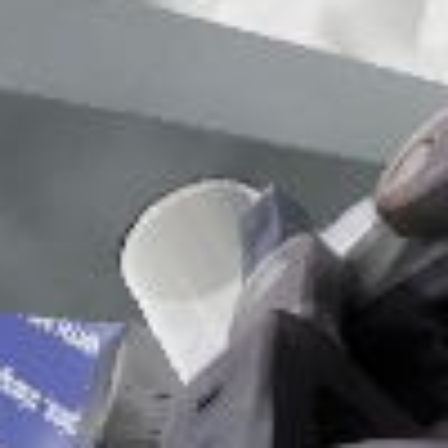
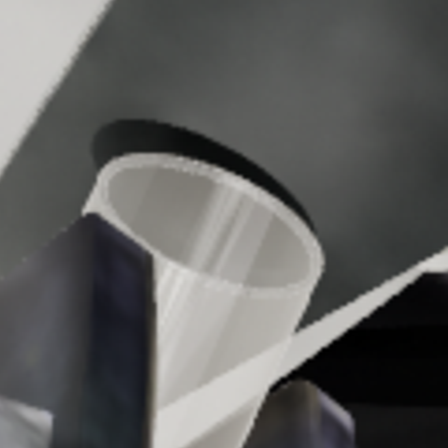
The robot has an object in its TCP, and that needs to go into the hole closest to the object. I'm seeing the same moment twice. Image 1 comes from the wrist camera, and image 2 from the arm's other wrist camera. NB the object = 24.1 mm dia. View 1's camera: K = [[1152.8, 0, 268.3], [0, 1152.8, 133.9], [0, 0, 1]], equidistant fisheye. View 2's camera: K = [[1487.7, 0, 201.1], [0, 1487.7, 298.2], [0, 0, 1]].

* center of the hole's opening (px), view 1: [196, 242]
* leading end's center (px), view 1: [198, 245]
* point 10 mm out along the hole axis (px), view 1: [221, 286]
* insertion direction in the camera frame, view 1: [-0.41, -0.60, 0.69]
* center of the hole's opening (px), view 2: [202, 198]
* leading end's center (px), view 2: [209, 225]
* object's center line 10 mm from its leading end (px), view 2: [171, 309]
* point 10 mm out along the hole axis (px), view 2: [159, 279]
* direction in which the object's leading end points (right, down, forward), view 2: [0.37, -0.84, 0.40]
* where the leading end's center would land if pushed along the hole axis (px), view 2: [222, 202]
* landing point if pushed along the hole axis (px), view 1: [191, 232]

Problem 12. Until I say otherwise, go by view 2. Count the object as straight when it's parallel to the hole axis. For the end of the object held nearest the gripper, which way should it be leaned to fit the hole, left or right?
left

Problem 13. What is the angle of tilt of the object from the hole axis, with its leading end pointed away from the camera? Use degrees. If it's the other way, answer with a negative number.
2

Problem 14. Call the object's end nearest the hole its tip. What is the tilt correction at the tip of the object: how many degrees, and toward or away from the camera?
2° toward the camera

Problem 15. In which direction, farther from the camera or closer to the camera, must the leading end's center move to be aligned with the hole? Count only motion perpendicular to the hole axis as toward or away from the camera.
farther

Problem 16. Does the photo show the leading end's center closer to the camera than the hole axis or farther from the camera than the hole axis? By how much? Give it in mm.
1.4 mm closer
